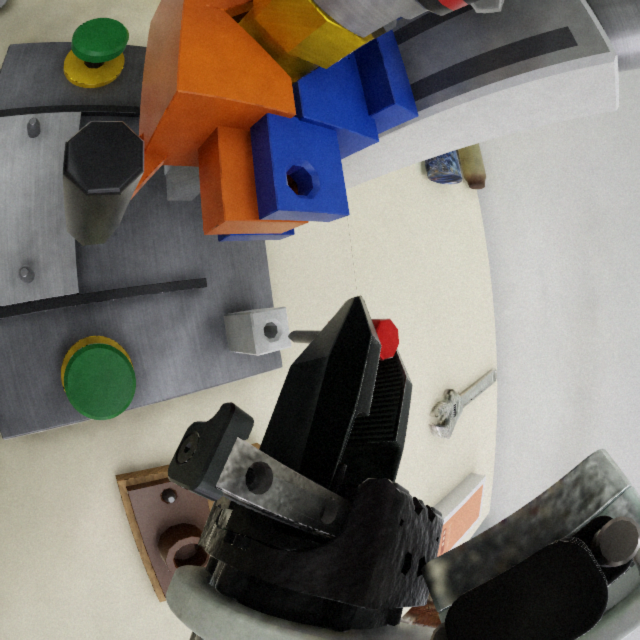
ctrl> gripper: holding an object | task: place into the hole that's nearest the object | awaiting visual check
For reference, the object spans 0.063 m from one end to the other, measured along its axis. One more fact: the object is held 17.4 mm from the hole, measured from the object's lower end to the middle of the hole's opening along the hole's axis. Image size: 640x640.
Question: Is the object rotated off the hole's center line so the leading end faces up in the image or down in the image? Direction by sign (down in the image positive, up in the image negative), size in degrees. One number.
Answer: -0.2
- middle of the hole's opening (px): (272, 330)
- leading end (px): (289, 336)
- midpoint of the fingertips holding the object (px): (367, 318)
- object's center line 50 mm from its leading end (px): (362, 338)
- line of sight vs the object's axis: 35.0 degrees
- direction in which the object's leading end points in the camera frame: [-0.65, 0.02, 0.76]
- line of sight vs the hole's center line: 32.7 degrees
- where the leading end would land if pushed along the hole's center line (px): (271, 335)
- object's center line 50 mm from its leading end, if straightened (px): (363, 338)
